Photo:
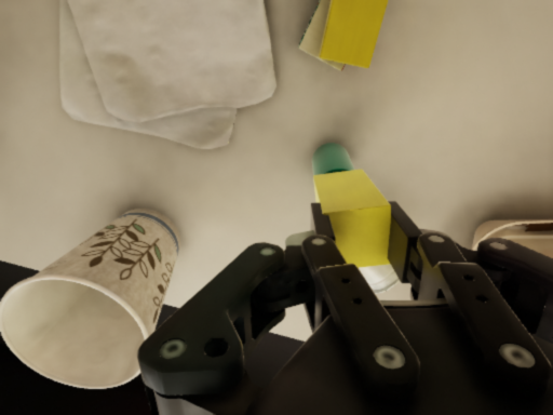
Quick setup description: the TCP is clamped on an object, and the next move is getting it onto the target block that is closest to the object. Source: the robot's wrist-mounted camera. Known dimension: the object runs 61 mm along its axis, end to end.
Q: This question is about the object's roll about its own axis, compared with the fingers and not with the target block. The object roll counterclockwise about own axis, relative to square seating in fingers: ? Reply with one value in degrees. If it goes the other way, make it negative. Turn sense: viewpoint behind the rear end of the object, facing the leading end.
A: 7

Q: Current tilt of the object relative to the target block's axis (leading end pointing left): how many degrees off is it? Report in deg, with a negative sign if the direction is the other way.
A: 3

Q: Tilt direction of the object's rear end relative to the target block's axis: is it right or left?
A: right

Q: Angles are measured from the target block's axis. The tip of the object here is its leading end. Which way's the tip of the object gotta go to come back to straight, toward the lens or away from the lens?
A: Toward

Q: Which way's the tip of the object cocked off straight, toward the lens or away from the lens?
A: Away

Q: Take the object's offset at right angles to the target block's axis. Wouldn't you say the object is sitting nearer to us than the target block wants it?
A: No

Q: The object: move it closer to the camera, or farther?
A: Closer
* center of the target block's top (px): (338, 190)
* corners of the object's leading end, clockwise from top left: (312, 175), (362, 168), (365, 214), (318, 219)
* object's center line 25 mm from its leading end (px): (346, 210)
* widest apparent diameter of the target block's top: 47 px
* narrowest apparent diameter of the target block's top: 42 px
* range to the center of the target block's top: 21.6 cm
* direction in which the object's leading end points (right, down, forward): [0.03, -0.36, 0.93]
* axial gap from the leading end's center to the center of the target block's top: 0.26 cm
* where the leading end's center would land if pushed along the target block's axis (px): (339, 193)
